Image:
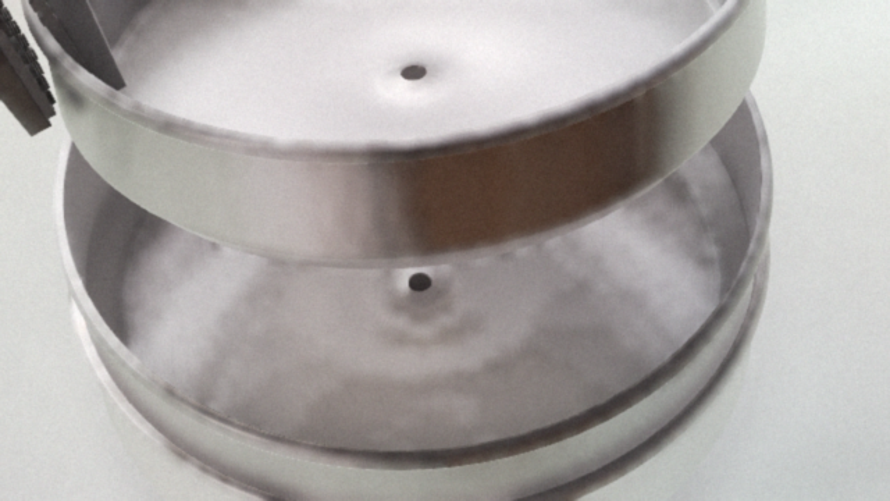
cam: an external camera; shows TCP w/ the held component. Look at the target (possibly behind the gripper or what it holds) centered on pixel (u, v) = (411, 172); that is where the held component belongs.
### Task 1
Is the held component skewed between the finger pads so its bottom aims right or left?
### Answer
Left
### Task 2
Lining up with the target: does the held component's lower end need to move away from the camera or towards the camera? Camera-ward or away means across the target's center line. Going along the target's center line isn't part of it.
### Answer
Towards
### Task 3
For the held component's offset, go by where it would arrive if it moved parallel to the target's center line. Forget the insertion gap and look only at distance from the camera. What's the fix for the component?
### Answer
Move it toward the camera.
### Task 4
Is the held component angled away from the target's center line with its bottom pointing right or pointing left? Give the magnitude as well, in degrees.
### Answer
Right, 2°
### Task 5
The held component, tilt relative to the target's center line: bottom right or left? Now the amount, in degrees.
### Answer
Right, 2°
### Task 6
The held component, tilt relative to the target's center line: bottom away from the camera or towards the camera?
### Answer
Towards
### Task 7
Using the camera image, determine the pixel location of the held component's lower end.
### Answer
(414, 79)
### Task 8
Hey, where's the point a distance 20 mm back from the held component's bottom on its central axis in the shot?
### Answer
(405, 1)
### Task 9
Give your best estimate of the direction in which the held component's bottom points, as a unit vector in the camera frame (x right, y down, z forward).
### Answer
[0.09, 0.78, 0.62]
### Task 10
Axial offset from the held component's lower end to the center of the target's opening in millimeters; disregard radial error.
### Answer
22 mm
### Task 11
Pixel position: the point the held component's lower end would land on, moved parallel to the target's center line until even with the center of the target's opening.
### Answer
(419, 149)
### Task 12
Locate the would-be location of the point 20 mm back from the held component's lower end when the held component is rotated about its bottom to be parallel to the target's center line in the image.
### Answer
(409, 12)
